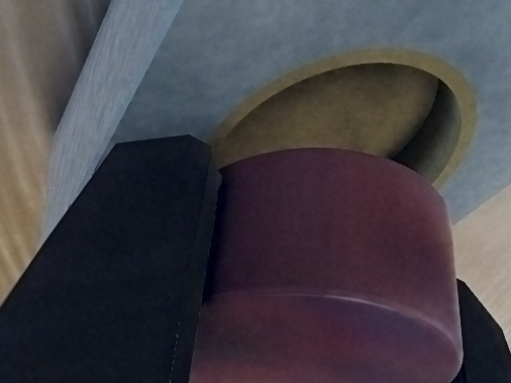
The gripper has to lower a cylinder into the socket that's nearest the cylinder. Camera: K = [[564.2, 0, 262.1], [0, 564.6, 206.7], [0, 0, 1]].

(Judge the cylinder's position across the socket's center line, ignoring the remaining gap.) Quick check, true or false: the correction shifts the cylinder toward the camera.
False

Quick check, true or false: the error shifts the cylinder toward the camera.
True

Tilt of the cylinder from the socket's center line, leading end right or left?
right

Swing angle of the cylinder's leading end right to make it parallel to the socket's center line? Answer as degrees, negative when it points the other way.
-13.7

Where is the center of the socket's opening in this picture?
(328, 172)

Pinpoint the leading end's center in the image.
(300, 242)

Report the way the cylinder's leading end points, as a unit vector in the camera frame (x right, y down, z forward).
[0.12, -0.80, 0.59]

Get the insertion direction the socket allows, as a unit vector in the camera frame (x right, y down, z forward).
[-0.12, -0.80, 0.59]

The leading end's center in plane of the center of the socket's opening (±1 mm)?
no

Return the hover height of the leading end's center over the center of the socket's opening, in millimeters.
13.1 mm

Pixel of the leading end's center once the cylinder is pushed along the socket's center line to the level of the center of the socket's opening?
(285, 168)

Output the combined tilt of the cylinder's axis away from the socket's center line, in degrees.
13.9 degrees
